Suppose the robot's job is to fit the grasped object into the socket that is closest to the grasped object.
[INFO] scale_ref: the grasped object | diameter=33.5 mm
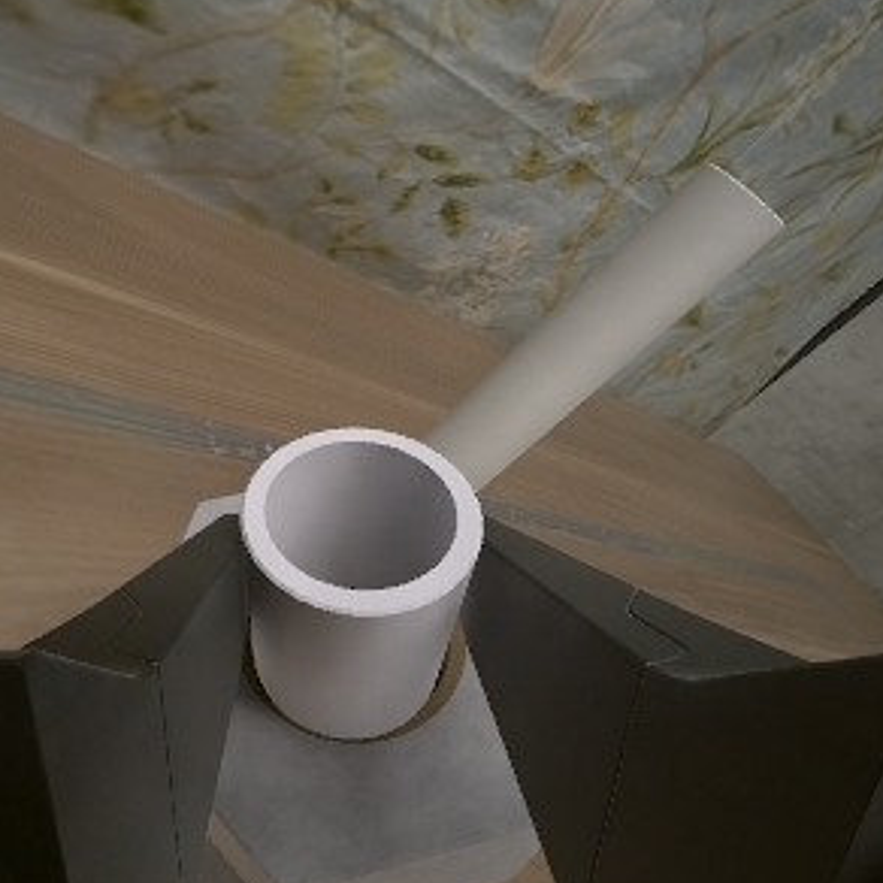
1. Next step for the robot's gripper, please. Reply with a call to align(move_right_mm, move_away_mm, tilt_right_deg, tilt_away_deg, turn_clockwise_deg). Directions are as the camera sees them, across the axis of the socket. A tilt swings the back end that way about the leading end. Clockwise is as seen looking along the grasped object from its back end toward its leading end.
align(0.5, 5.7, -1, 0, 0)
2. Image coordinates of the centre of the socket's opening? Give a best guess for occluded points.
(349, 628)
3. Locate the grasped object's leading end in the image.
(345, 648)
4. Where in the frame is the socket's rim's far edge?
(354, 547)
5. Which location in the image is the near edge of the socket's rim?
(343, 726)
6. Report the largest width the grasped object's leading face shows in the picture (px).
185
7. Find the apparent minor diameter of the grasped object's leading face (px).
165
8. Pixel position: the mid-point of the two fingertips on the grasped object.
(339, 543)
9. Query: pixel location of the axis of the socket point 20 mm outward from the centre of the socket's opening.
(353, 569)
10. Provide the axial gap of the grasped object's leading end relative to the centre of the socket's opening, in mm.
2.6
